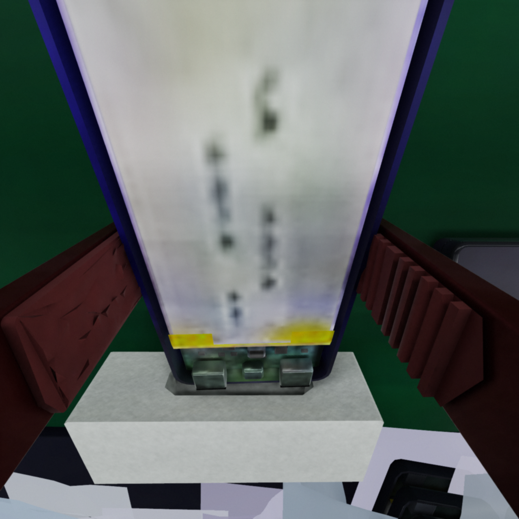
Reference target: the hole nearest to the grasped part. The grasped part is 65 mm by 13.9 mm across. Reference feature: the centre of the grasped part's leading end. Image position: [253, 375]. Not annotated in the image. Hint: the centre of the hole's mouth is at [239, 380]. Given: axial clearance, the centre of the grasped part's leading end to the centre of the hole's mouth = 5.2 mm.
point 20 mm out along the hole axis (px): [239, 347]
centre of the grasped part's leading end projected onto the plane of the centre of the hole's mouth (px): [253, 383]
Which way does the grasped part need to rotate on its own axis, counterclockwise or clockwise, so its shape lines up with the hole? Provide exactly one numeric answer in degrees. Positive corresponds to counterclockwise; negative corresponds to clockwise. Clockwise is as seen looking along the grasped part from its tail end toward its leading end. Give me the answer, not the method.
-1
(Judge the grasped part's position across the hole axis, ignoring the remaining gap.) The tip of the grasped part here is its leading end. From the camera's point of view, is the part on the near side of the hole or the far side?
The near side.
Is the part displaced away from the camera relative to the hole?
No
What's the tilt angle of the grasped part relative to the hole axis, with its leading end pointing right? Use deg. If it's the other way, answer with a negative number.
+1
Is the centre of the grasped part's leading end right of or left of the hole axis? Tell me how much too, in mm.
right, 6 mm
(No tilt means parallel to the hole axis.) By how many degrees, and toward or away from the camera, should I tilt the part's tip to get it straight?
12 degrees, toward the camera.
